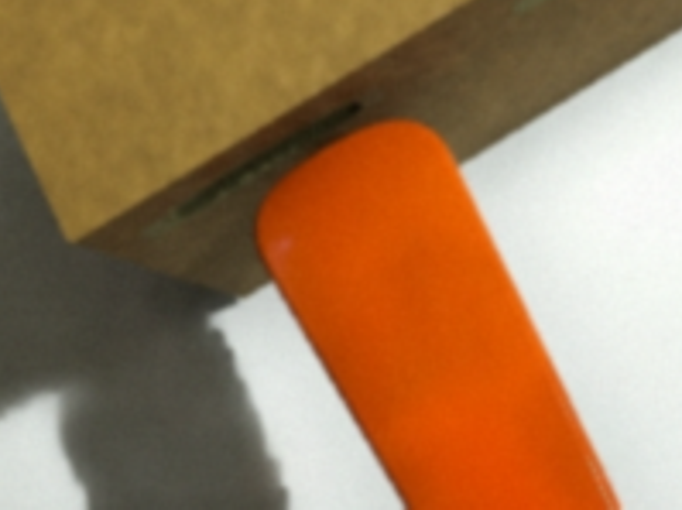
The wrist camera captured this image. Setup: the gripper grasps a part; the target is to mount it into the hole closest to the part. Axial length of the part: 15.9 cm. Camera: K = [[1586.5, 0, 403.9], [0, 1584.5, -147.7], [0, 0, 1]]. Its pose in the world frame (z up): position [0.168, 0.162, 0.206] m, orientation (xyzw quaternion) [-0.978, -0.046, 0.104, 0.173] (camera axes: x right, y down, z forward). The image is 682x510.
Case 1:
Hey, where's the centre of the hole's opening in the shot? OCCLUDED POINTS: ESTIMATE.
(261, 162)
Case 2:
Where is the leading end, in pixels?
(325, 148)
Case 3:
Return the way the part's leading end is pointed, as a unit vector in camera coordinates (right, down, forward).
[-0.47, -0.79, 0.39]
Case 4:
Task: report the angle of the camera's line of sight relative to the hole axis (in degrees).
74°
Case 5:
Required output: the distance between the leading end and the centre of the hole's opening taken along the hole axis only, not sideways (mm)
1.2 mm
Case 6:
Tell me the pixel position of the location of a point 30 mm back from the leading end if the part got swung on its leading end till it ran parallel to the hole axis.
(467, 406)
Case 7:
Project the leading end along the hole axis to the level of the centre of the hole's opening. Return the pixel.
(320, 139)
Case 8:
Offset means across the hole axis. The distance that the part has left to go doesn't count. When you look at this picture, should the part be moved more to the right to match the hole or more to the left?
left
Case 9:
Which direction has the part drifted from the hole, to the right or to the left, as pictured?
It has drifted to the right.
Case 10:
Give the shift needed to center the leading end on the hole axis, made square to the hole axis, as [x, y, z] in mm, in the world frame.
[-4.8, -3.6, 4.0]
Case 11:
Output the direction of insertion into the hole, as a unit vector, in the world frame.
[-0.60, 0.80, 0.00]
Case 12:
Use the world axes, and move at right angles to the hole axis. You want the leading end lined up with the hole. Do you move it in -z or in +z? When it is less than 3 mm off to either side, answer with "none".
+z
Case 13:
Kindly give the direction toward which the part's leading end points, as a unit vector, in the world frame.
[-0.59, 0.81, 0.00]
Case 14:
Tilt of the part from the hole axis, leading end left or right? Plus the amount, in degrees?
Right, 1°
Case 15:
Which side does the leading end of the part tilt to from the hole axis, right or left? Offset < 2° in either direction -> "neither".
neither
